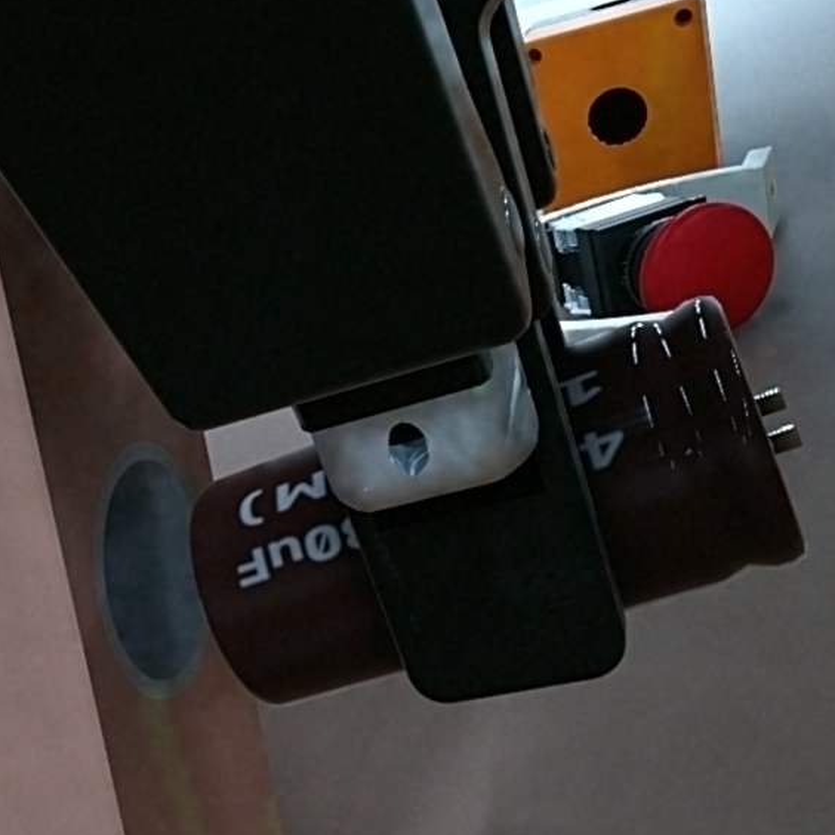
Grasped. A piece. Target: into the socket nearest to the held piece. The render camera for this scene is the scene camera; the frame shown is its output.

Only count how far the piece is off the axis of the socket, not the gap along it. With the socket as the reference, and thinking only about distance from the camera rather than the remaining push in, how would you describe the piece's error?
Closer to the camera than the target
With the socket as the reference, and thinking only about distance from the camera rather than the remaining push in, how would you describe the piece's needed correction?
Further from the camera
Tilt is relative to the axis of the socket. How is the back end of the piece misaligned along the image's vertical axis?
Tilted up
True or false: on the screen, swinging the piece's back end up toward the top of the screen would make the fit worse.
True
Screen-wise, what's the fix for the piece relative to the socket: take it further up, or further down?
Take it further up on the screen.
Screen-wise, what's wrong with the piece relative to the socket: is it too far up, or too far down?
It's too far down on the screen.
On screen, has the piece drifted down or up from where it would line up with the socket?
Down
